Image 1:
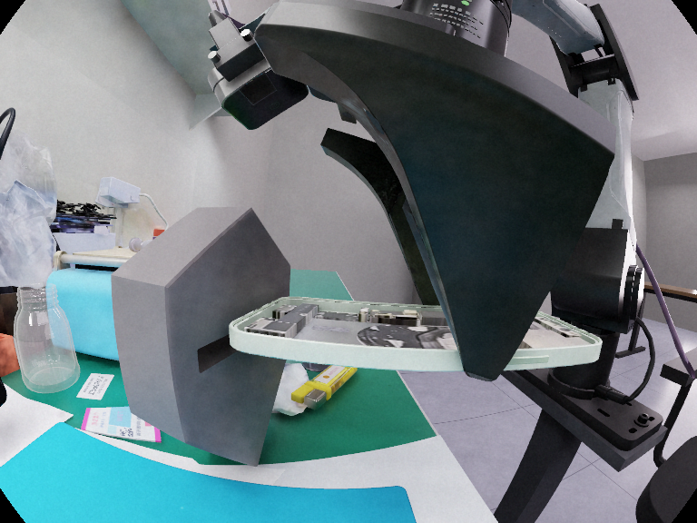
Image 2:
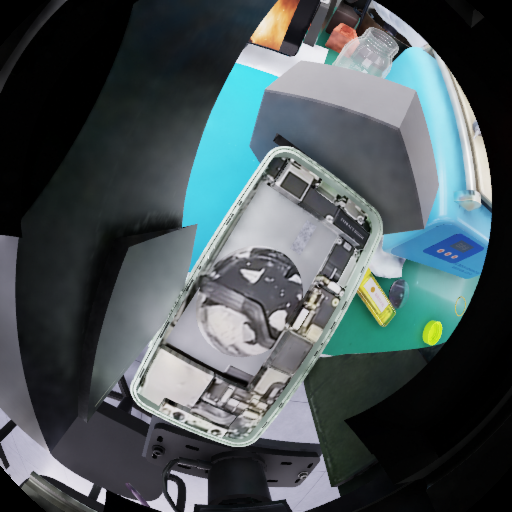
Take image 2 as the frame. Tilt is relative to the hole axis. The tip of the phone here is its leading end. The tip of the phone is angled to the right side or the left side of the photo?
It is angled to the left side.
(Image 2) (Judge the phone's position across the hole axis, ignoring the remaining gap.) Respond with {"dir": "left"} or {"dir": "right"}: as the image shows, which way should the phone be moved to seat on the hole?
{"dir": "left"}
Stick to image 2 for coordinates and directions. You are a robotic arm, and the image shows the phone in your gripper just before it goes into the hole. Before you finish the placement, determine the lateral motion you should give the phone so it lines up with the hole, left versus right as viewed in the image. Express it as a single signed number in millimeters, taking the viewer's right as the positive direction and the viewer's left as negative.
-4.5 mm
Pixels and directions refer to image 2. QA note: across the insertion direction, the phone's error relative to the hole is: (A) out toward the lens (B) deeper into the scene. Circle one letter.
A
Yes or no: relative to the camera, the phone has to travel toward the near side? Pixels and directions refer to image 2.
No
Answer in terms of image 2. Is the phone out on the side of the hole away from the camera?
No
